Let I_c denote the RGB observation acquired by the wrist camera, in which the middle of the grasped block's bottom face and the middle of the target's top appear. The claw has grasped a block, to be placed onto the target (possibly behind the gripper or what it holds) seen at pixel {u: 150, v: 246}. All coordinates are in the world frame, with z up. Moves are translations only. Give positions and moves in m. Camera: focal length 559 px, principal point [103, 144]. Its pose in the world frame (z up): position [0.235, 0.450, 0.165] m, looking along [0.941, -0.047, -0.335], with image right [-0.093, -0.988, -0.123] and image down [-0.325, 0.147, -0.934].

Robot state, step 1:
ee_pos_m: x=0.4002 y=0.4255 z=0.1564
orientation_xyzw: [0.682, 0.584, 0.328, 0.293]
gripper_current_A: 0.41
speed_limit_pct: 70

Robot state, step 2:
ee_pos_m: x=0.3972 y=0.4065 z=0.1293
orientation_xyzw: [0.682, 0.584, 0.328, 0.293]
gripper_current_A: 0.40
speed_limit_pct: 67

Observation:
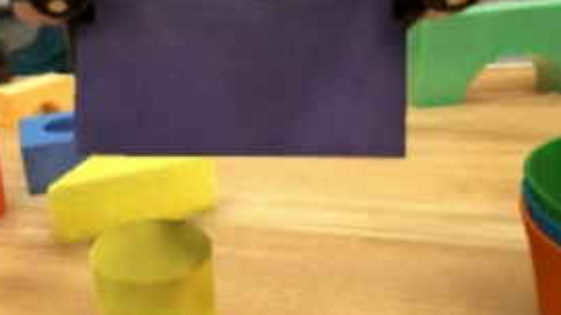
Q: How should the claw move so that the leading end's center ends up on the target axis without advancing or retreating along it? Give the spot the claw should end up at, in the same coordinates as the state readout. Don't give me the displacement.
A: x=0.3994 y=0.4272 z=0.1293

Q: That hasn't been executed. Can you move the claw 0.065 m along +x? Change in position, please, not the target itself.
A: x=0.0650 y=0.0000 z=0.0000
